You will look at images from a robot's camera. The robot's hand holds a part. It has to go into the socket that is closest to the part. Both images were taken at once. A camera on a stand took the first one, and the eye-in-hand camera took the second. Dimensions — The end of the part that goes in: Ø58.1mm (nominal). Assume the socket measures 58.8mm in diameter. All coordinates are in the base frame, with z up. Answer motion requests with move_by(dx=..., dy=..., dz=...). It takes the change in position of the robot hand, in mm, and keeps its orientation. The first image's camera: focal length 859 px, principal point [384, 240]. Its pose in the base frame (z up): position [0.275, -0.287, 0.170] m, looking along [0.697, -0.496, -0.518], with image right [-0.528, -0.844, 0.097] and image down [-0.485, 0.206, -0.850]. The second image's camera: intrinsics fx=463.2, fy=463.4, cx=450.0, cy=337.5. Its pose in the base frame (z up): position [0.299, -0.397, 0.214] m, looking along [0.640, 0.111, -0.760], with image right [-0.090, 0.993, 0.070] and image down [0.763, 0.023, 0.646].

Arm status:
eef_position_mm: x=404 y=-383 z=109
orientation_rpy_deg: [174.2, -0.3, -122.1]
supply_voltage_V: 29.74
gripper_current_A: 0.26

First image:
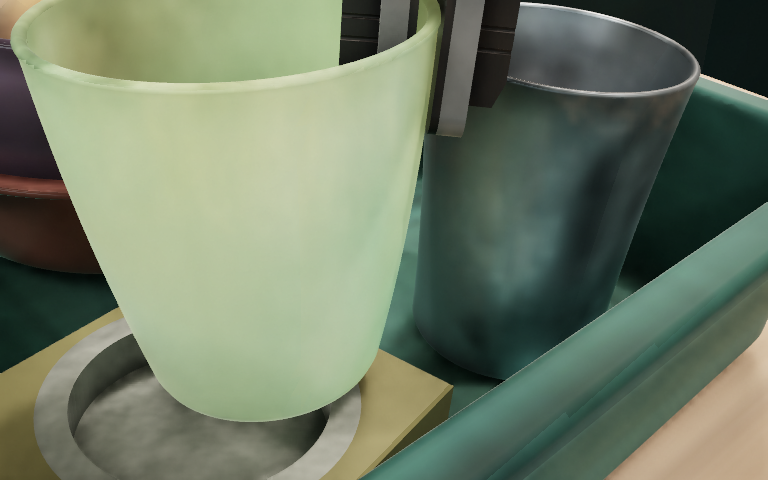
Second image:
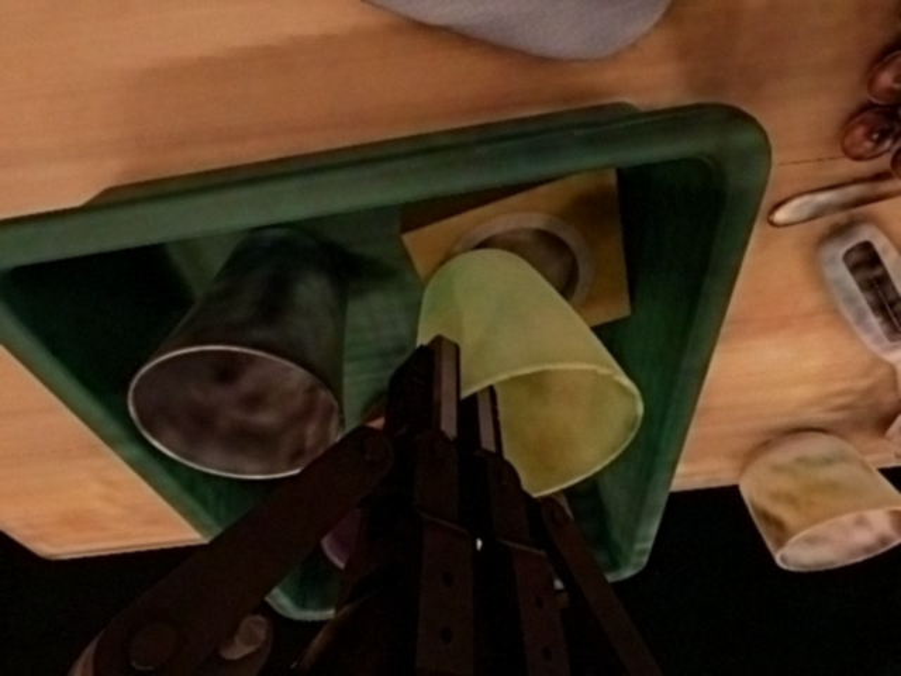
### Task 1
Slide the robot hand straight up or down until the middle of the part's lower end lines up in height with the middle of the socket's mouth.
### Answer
move_by(dx=0, dy=0, dz=-5)

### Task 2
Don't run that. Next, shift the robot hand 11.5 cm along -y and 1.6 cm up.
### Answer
move_by(dx=0, dy=-115, dz=16)
